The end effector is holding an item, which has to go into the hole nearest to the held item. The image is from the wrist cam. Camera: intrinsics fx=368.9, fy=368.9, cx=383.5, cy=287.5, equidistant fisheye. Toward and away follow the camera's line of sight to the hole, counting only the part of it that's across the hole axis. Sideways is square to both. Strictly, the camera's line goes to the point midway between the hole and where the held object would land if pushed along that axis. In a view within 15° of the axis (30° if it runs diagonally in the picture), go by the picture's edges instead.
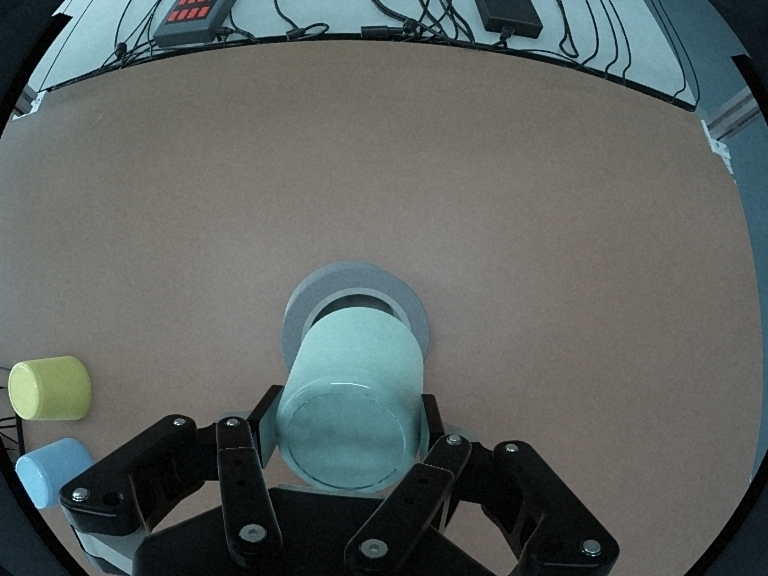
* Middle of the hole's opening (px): (357,342)
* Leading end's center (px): (360,368)
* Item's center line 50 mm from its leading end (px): (352,408)
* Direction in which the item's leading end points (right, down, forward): [0.01, -0.17, 0.99]
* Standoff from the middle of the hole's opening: 61.6 mm
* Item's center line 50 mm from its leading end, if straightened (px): (376,409)
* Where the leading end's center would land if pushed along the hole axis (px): (347,336)
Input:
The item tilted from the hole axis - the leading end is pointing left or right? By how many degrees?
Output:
Right, 12°
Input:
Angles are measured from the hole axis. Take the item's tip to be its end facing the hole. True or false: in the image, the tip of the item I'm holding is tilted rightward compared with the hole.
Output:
True
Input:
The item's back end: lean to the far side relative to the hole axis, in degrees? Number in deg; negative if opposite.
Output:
-5
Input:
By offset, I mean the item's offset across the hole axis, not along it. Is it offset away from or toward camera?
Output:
Toward
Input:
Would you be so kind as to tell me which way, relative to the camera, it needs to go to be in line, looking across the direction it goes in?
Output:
Away from the camera
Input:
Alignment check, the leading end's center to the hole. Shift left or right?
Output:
Right
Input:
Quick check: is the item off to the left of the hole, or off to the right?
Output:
It's off to the left.
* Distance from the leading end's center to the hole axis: 9.1 mm
